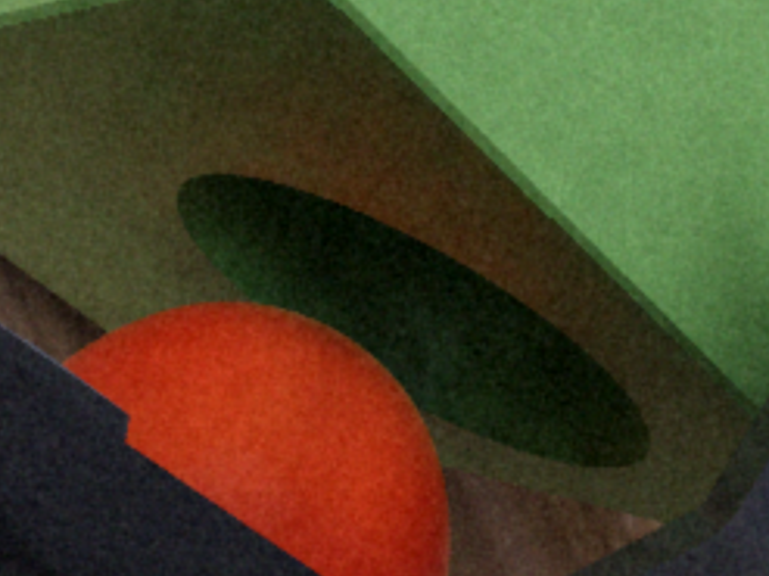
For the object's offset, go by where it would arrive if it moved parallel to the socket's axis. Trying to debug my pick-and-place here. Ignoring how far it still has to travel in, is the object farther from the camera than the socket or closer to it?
Farther

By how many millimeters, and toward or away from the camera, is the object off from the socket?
11 mm away from the camera.

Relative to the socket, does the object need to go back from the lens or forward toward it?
Forward toward the lens, 11 mm.

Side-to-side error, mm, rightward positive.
-7 mm
